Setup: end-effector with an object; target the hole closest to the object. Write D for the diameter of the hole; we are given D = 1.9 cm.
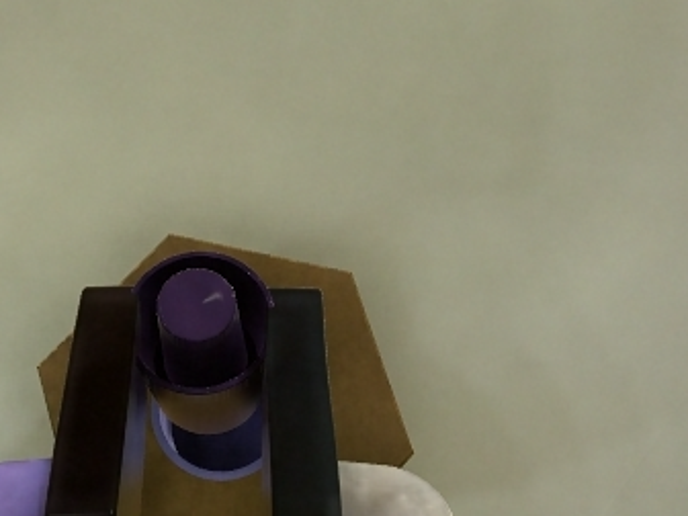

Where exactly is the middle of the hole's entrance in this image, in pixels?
(221, 408)
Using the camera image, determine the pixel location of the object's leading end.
(209, 380)
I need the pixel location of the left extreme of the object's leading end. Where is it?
(153, 381)
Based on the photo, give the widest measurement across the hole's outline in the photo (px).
125
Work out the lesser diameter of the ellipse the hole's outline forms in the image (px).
123
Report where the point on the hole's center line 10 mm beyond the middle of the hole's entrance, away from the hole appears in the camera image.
(217, 397)
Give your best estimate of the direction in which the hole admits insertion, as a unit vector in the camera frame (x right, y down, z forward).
[0.05, 0.27, 0.96]
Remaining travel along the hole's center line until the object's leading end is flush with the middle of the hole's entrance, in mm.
Hard to tell from nearly end-on: probably 8 to 26 mm. A side view would help.
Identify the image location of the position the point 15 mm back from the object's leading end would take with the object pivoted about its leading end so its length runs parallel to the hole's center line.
(200, 358)
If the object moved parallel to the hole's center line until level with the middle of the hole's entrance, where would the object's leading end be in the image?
(216, 398)
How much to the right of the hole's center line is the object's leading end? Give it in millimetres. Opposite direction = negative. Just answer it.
-1
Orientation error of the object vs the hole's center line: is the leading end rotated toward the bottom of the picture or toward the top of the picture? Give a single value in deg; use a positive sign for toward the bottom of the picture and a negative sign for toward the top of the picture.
8
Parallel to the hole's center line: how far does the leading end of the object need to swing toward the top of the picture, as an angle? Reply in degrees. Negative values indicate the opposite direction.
8
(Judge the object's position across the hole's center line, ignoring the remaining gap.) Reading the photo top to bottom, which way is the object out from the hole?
Toward the top
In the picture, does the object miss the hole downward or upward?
It misses upward in the picture.
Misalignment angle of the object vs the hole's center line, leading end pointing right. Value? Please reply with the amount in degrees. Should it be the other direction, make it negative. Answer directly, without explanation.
-1
